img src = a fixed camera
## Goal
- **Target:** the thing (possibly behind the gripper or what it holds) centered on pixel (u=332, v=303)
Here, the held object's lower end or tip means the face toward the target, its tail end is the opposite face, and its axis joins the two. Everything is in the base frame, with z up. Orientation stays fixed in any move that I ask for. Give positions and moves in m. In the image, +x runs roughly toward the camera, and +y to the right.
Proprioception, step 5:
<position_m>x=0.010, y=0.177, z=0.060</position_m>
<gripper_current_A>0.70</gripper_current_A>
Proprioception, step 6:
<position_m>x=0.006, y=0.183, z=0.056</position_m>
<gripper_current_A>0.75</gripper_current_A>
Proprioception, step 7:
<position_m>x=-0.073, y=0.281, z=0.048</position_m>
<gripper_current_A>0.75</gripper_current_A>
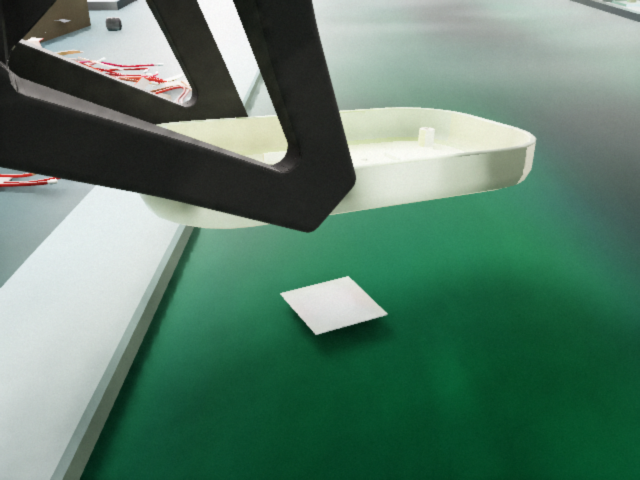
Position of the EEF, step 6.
x=0.006, y=0.183, z=0.056
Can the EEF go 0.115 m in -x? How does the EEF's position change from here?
x=-0.115, y=0.000, z=0.000
